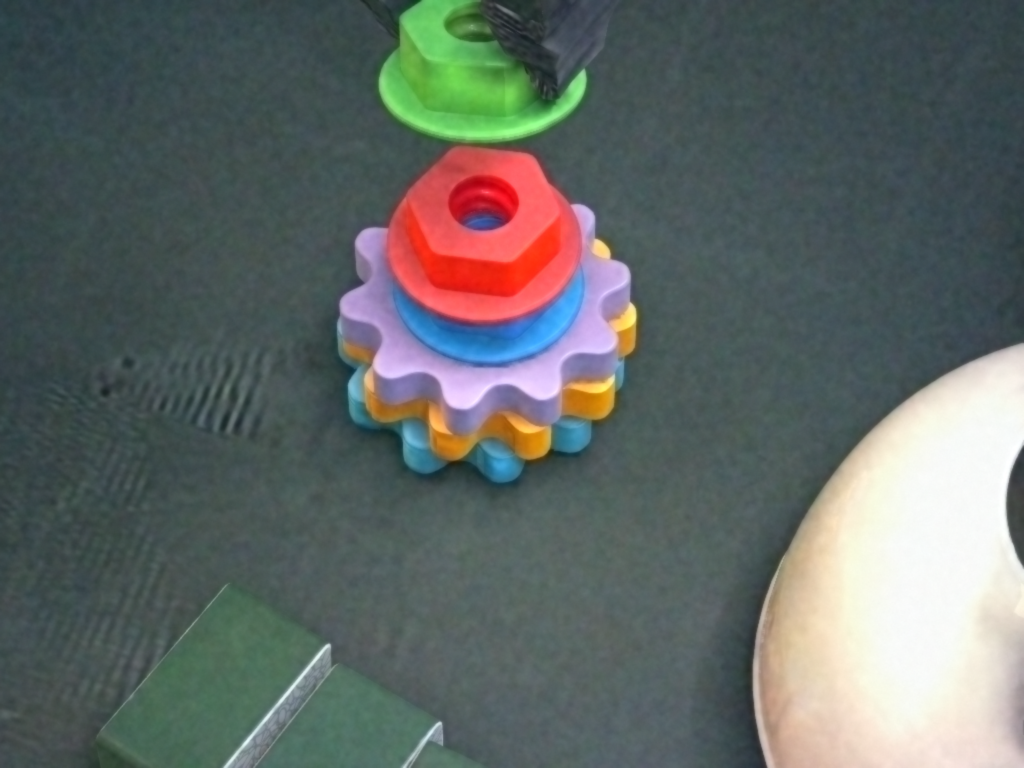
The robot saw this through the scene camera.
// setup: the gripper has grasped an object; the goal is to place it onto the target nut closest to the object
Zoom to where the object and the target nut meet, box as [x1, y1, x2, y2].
[320, 0, 760, 440]
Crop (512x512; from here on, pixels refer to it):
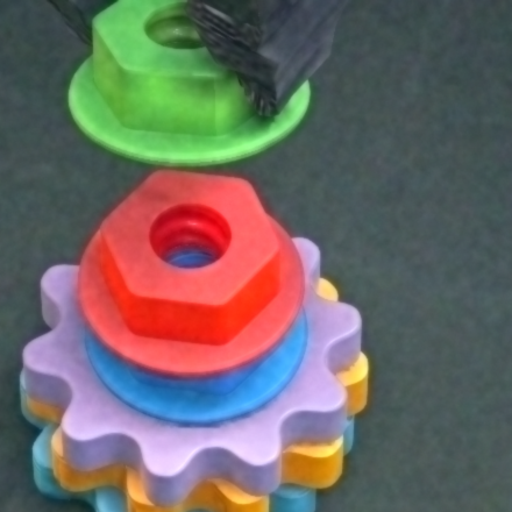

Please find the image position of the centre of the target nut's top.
[190, 234]

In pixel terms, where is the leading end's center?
[189, 101]

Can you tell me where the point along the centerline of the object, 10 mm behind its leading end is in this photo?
[187, 43]

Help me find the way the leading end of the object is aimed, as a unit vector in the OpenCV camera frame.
[0.02, 0.78, 0.63]

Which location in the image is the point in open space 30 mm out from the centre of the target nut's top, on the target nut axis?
[190, 105]

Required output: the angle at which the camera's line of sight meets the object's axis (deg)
56.1°

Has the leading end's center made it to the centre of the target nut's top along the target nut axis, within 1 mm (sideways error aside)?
no

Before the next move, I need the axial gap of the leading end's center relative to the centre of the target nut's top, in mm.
30 mm

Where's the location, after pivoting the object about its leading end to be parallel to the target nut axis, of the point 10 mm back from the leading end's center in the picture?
[189, 56]

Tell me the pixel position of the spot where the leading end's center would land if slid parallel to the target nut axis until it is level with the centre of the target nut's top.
[189, 232]

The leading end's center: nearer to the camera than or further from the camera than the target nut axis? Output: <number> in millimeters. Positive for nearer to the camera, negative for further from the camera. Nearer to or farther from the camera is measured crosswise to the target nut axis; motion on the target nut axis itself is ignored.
0

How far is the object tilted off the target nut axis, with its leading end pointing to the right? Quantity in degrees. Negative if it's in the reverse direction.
1.5

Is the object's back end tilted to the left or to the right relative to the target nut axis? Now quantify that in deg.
left, 1.5°

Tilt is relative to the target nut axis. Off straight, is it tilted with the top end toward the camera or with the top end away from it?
Top away

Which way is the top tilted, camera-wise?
Away from the camera.
